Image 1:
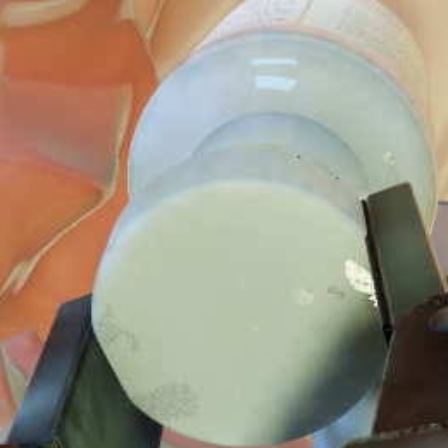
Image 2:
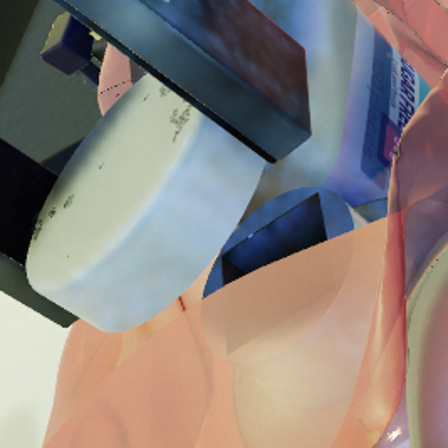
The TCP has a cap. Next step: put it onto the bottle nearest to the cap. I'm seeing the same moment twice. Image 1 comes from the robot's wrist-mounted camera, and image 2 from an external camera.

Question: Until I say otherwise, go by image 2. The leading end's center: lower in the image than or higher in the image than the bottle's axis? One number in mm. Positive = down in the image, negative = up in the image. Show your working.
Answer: Leading end at (174, 208), bottle at (273, 270)
Gap along the axis ≈ 21.4 mm
Pushed straight on, it lands at (269, 279)
Its miss has a component of 10.0 px down in the image
Scale that way ≈ 6.46 px/mm
Offset = 10.0 / 6.46 = 1.5 mm
Answer: 1.5

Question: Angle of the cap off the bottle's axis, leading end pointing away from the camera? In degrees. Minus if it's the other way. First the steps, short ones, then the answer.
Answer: If it were straight, the cap would be seen about 60° from end-on
It's seen about 67° from end-on
Its back end leans 67 - 60 = 7° farther from the camera, so its leading end points closer to the camera
Answer: -7

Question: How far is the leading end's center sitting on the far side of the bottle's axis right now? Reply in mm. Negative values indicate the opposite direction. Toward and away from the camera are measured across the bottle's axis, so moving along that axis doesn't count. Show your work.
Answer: Image 2: leading end at (174, 208), bottle at (273, 270)
Image 1: leading end at (246, 284), bottle at (263, 238)
Let g be the gap along the axis, d the offset away from image 2's camera, and s the offset downward in image 2
s ≈ 1.5 mm
In image 2 it looks 16.8 mm out along the axis: 0.8 g + 0.6 d = 16.8
In image 1 it looks 0.0 mm across the axis (right is positive): 0.96 d + 0.27 s = 0.0
Solving: g = 21.3 mm, d = -0.4 mm
Answer: -0.4
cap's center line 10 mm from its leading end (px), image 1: (244, 319)
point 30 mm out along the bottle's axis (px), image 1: (233, 321)
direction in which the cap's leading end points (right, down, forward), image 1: [-0.02, -0.45, 0.89]
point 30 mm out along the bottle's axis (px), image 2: (136, 165)
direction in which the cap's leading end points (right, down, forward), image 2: [0.71, 0.57, 0.41]
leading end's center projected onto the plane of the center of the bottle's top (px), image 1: (266, 229)
